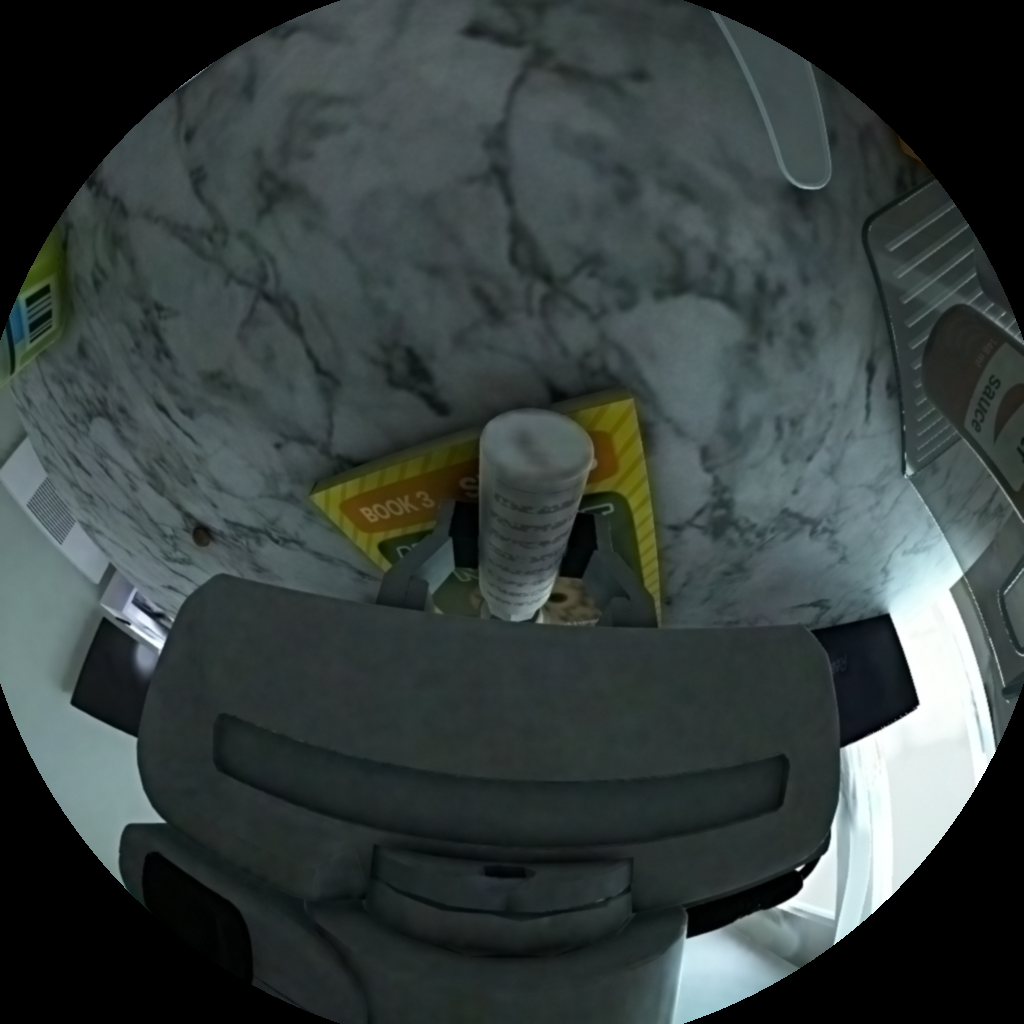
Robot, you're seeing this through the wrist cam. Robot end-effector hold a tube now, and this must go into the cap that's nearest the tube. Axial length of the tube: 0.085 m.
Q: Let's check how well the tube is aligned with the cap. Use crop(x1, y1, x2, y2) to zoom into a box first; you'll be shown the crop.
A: crop(330, 440, 580, 690)
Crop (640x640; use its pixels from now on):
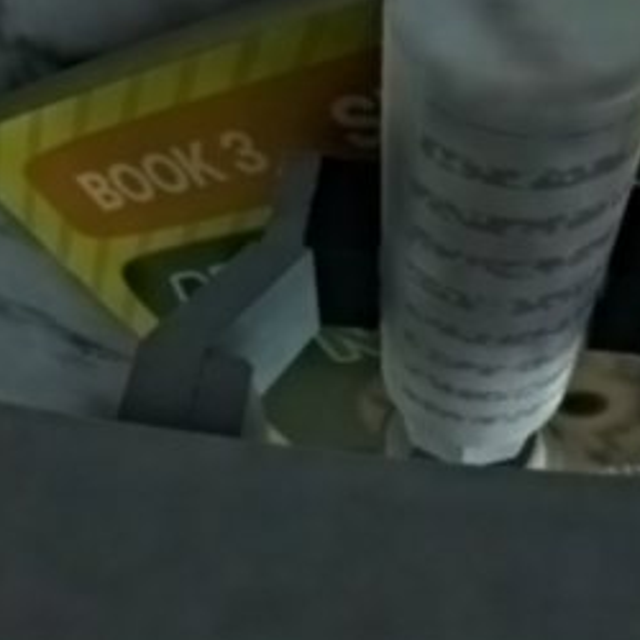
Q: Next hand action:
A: Swing the tube's tail end 13° to the left and 9° away from the viewer, pivoting on its leading end. Shift the tube 4 mm to the left and 2 mm away from the viewer. Then slide it straight in.
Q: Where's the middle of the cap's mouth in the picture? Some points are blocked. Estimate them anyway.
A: [455, 434]
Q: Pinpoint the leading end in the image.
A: [469, 404]
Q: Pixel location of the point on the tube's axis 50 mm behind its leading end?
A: [498, 220]
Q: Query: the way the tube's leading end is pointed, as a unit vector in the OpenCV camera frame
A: [-0.07, 0.64, 0.76]
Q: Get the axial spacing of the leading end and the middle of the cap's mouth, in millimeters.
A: 10 mm
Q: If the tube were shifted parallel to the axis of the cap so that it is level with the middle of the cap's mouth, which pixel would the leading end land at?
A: [479, 433]
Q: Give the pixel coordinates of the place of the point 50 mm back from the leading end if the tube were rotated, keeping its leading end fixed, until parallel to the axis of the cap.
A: [396, 200]
